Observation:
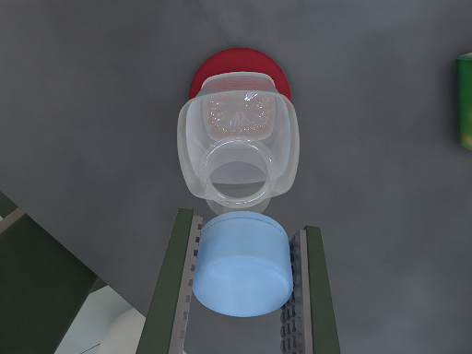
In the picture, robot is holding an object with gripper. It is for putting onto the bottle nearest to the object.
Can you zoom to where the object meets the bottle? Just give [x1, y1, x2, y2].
[90, 120, 320, 350]
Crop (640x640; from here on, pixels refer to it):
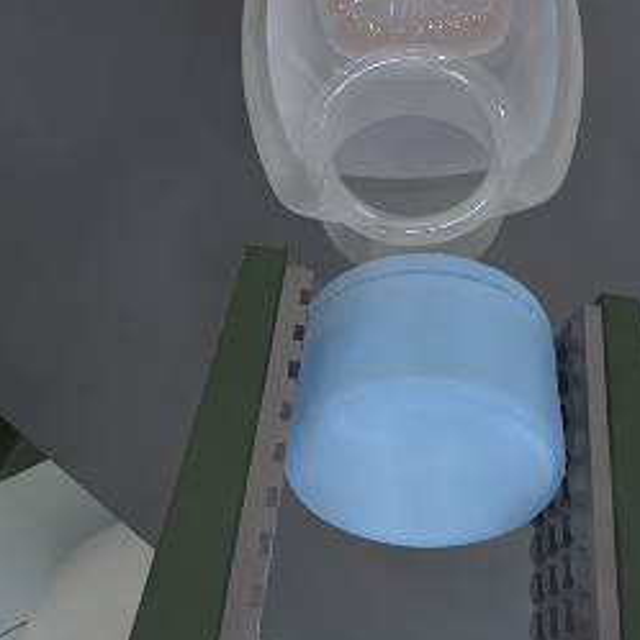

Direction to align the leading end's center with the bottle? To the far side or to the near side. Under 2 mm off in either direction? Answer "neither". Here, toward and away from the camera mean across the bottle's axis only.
near side

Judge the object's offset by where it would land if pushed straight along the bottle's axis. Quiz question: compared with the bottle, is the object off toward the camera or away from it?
Away from it

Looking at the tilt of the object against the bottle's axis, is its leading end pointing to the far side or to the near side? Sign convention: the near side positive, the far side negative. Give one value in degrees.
12

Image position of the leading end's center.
(425, 343)

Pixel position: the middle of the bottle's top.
(412, 150)

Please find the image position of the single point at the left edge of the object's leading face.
(300, 341)

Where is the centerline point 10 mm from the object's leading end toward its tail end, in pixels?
(424, 409)

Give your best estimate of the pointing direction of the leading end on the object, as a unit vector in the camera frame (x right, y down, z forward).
[0.03, -0.60, 0.80]

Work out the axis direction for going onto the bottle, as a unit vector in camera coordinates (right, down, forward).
[0.01, -0.41, 0.91]

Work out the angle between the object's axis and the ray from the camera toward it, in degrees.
49

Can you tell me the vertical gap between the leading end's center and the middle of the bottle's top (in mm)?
30

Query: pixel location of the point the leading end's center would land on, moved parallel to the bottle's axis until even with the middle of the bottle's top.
(423, 227)

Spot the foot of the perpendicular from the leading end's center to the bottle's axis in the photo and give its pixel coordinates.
(410, 252)

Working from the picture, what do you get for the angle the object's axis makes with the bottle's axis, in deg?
12
